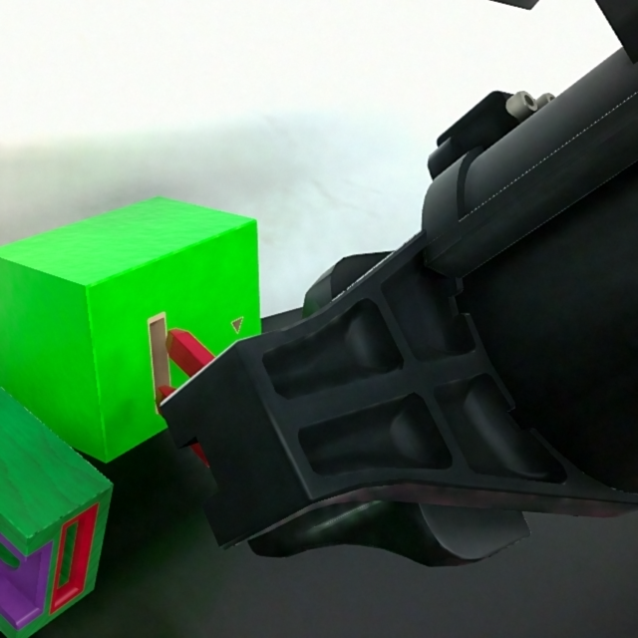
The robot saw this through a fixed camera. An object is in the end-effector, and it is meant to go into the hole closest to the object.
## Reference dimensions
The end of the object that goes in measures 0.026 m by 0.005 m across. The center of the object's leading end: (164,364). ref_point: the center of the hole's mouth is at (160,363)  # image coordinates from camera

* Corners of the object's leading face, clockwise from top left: (166,328), (177,325), (163,398), (152,402)
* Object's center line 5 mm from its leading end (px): (175,375)
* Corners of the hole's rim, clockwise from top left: (149,323), (164,316), (171,401), (156,409)
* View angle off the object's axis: 52°
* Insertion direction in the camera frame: [-0.81, -0.24, 0.54]
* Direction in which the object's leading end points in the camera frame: [-0.65, -0.54, 0.54]
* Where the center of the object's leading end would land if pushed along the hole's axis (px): (135,353)
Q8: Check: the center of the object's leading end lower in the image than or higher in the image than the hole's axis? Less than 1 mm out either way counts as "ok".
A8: ok
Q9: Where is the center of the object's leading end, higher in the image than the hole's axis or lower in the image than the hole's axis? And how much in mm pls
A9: Higher, 0.1 mm
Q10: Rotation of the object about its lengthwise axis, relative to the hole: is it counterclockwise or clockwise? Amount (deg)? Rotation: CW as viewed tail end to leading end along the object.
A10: Clockwise, 3°
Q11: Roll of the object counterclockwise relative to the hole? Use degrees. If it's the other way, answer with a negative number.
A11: -3
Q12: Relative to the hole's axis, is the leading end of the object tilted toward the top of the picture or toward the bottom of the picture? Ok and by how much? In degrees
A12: Up, 19°
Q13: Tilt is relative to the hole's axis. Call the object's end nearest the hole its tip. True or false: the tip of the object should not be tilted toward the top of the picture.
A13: True
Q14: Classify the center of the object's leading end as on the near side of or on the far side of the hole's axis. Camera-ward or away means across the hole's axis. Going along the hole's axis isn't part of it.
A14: Near side
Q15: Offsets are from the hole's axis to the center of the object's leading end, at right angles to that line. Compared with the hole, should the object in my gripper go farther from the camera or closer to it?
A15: It should go farther from the camera.
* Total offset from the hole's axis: 11.0 mm
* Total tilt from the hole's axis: 19°
